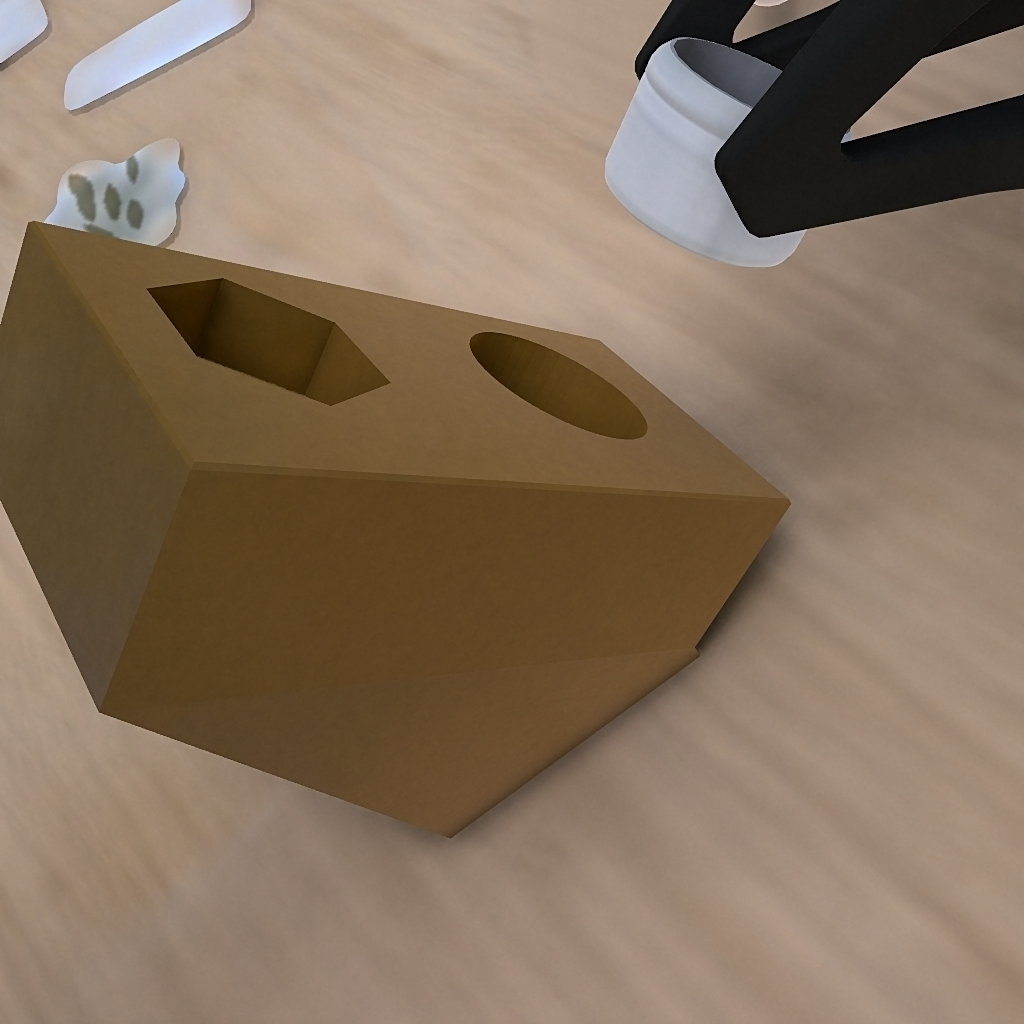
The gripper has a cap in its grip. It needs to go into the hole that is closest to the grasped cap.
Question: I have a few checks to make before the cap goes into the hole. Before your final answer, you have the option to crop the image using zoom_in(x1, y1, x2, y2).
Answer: zoom_in(310, 20, 910, 620)
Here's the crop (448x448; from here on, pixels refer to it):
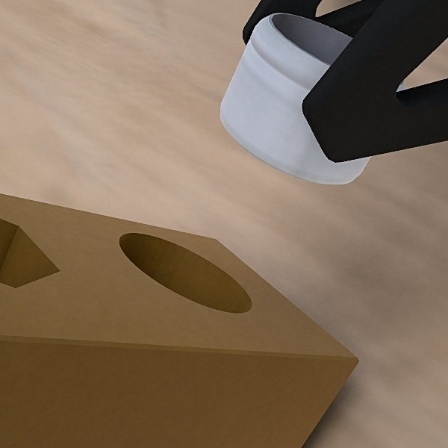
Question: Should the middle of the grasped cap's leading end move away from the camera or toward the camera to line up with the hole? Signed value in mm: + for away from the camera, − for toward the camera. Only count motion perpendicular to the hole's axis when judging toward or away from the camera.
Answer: +5.3
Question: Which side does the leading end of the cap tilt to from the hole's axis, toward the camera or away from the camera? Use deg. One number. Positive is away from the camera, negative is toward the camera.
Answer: +13
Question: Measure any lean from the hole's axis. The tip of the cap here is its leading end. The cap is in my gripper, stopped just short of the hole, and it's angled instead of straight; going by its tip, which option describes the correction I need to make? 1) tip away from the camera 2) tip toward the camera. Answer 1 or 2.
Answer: 2
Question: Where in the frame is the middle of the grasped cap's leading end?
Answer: (286, 146)
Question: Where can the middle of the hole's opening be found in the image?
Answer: (186, 271)
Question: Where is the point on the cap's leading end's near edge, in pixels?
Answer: (274, 172)
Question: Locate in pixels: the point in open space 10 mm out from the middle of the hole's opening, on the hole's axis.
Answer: (206, 234)
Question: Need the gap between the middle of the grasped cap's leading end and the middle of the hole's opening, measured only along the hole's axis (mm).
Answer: 36.0 mm
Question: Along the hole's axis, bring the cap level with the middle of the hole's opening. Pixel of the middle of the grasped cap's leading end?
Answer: (207, 290)
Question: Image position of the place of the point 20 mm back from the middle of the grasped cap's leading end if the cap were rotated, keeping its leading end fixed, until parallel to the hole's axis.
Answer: (336, 55)
